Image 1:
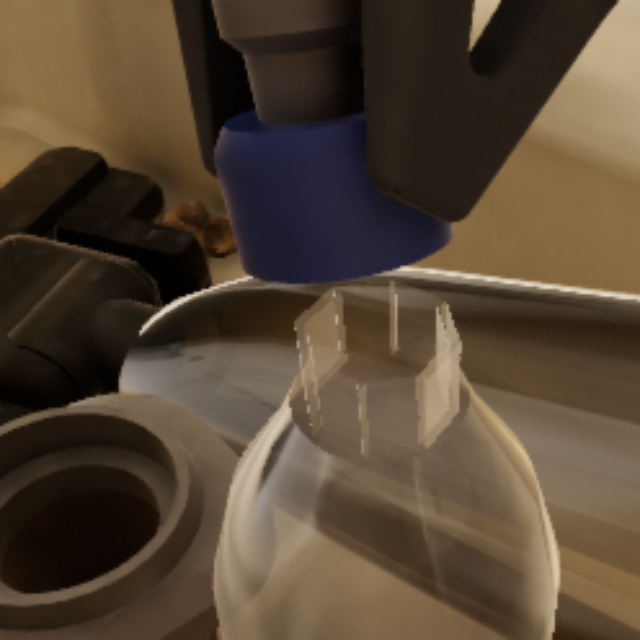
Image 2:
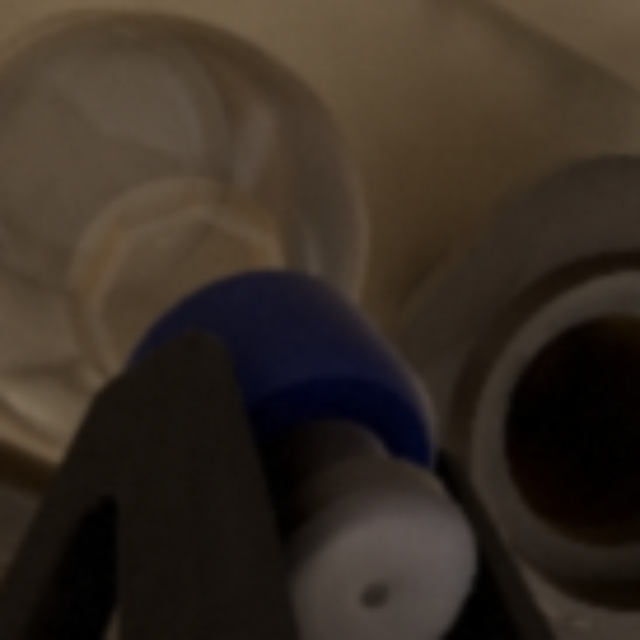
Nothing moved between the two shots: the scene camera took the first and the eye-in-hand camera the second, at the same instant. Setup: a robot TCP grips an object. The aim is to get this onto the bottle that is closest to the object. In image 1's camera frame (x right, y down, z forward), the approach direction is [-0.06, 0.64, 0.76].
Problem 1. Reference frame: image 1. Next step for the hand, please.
Tilt the object's back end 7 degrees right and 20 degrees closer to the camera, pivoting on its leading end. Shift the object 2.8 mm right and 7.4 mm closer to the camera. Then guide it straight on.
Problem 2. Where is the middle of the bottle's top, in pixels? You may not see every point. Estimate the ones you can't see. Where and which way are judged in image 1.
(377,331)
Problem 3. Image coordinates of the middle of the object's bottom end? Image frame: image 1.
(348,245)
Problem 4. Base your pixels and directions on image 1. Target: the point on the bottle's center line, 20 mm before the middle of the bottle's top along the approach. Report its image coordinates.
(369,193)
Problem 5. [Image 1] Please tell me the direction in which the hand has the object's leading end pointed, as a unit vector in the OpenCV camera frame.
[0.11, 0.85, 0.51]
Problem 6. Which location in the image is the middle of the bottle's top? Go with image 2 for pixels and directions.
(195,311)
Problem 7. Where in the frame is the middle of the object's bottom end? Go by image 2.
(250,396)
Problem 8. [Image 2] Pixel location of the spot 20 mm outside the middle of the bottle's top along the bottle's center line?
(222,353)
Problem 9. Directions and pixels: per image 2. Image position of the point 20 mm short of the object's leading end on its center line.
(328,520)
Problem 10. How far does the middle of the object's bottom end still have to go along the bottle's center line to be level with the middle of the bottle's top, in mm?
7.9 mm
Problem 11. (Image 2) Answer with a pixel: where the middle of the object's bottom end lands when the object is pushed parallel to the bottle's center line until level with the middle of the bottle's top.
(238,378)
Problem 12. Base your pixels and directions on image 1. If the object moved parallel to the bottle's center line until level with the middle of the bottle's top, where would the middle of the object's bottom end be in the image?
(352,294)
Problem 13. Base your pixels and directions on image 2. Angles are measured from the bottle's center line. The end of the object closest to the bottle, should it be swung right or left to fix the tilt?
It should be swung right.
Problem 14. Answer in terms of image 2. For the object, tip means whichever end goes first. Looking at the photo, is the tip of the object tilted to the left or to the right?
To the left.
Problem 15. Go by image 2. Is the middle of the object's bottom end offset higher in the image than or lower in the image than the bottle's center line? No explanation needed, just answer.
lower
